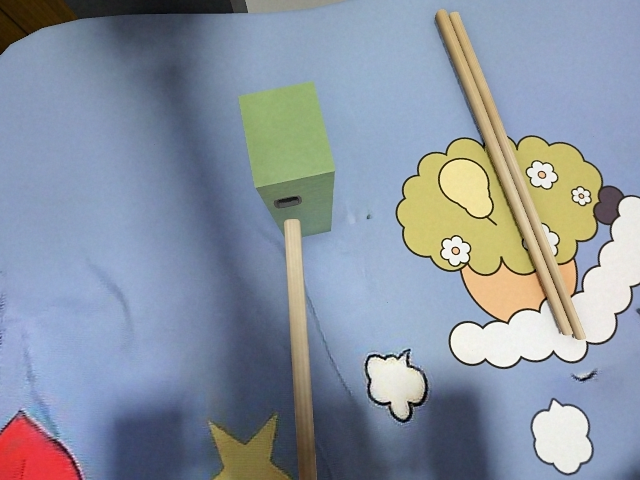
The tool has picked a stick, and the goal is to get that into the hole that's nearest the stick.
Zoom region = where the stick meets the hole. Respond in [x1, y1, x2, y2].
[240, 160, 360, 280]
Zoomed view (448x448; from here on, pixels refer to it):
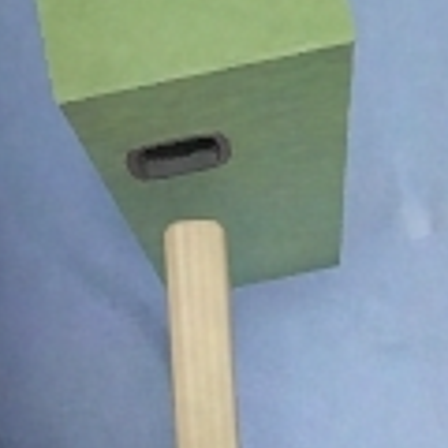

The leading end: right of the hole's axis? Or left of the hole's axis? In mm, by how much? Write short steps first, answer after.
Leading end at (194, 226), hole at (179, 157)
Gap along the axis ≈ 6.5 mm
Pushed straight in, it lands at (182, 168)
Its miss has a component of 1.4 px right
Scale that way ≈ 9.55 px/mm
Offset = 1.4 / 9.55 = 0.1 mm
Answer: Right, 0.1 mm

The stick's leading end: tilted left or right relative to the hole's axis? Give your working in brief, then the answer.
Leading end at (194, 226)
10 mm back along its center line: (200, 320)
If it were straight, that would be at (213, 317)
The difference has a component of 13.3 px left
At about 9.69 px/mm, that's 13.3 / 9.69 = 1.4 mm
Its tail end leans asin(1.4 / 10) = 8° that way, so its leading end points right
Answer: Right

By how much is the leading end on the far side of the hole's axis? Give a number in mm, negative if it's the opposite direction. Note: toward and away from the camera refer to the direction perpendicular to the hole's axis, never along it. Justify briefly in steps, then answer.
Leading end at (194, 226), hole at (179, 157)
Gap along the axis ≈ 6.5 mm
Pushed straight in, it lands at (182, 168)
Its miss has a component of 11.4 px away from the camera
Scale that way ≈ 3.34 px/mm
Offset = 11.4 / 3.34 = 3.4 mm
Answer: 3.4

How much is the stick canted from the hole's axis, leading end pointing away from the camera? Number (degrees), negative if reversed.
-4
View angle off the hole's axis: 69°
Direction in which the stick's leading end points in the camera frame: [-0.07, -0.99, 0.16]
